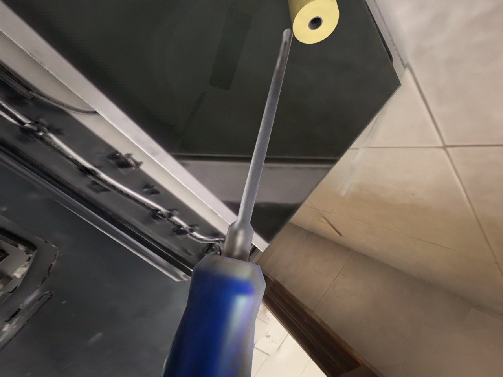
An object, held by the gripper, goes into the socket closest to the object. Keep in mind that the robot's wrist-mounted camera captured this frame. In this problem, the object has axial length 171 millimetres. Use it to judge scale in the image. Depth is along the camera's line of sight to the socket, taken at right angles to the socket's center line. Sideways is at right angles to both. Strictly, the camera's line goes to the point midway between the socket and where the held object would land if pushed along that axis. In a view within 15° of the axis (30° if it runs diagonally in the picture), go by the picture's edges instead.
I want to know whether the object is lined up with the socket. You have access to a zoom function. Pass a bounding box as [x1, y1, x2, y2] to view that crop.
[250, 0, 360, 110]
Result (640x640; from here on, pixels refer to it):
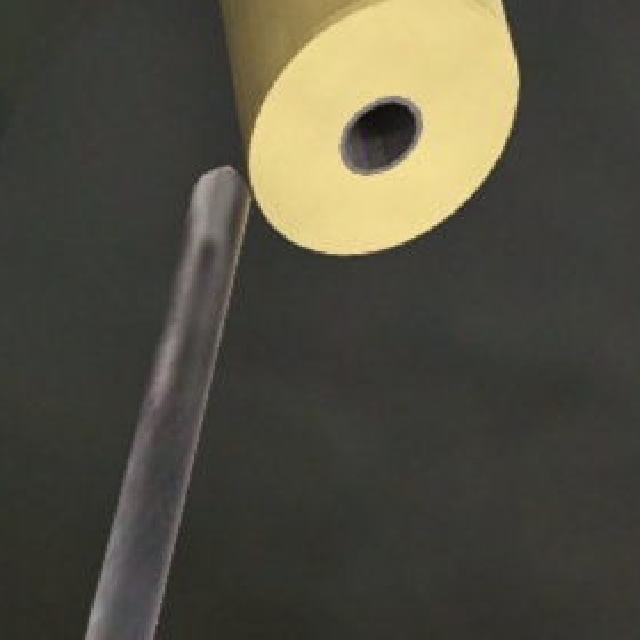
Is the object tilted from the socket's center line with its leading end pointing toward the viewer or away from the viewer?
Away
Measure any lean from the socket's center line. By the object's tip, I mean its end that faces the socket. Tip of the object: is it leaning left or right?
Right.
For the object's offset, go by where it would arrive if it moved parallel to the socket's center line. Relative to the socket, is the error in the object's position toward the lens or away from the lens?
Toward the lens
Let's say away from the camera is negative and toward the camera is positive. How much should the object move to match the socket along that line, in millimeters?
-6.0 mm
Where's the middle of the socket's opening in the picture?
(380, 136)
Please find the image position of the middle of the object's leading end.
(228, 166)
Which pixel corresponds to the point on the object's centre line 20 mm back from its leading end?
(177, 396)
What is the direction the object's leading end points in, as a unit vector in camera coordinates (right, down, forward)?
[0.20, -0.92, 0.34]
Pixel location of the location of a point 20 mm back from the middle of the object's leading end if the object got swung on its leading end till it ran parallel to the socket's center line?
(264, 405)
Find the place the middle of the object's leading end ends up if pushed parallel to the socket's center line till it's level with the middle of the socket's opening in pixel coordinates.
(219, 110)
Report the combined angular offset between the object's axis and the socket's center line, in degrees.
15
